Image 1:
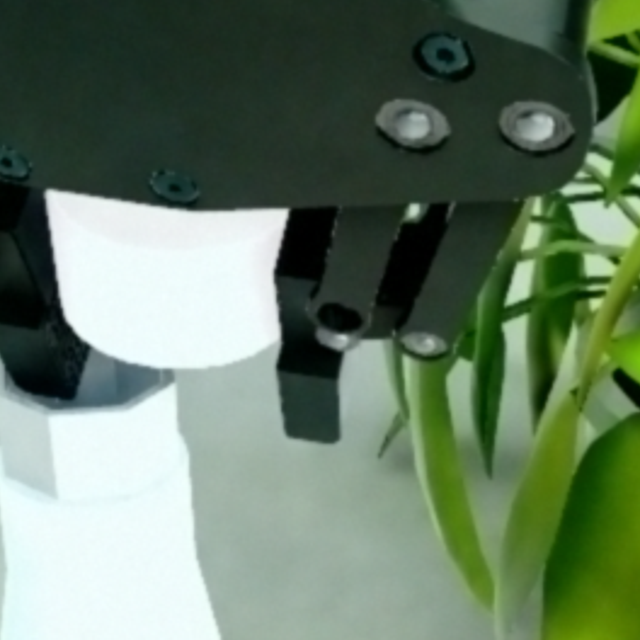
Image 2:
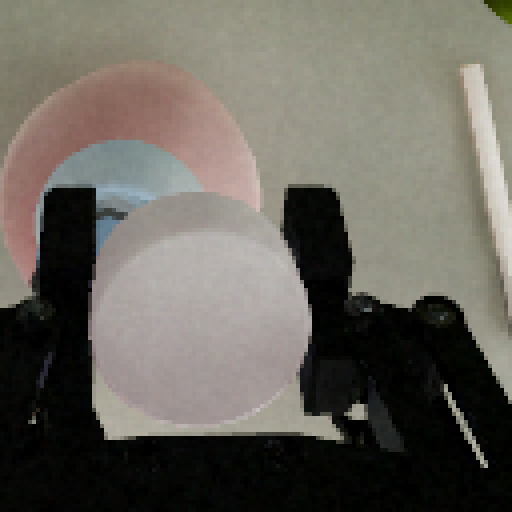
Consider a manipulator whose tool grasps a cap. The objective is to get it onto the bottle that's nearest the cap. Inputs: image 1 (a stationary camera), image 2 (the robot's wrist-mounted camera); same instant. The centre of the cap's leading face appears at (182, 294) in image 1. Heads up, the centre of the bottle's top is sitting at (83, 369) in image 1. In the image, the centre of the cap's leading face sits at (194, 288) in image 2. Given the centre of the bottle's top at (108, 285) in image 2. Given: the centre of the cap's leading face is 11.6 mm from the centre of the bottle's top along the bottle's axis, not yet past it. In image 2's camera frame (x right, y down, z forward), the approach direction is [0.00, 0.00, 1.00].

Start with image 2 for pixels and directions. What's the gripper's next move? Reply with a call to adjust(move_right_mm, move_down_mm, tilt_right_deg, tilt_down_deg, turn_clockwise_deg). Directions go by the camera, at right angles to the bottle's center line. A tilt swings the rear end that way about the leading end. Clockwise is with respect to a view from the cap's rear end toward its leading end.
adjust(-13.2, 2.0, -2, -10, 0)

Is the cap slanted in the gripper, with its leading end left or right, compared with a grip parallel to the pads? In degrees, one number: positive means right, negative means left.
0
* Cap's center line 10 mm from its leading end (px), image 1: (178, 227)
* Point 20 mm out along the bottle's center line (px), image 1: (70, 225)
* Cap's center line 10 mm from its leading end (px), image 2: (198, 315)
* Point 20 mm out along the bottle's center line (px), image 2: (100, 314)
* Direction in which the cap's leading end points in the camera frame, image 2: [-0.04, -0.18, 0.98]
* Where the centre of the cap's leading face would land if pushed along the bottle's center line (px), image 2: (192, 272)
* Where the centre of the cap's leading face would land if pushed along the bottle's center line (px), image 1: (185, 374)
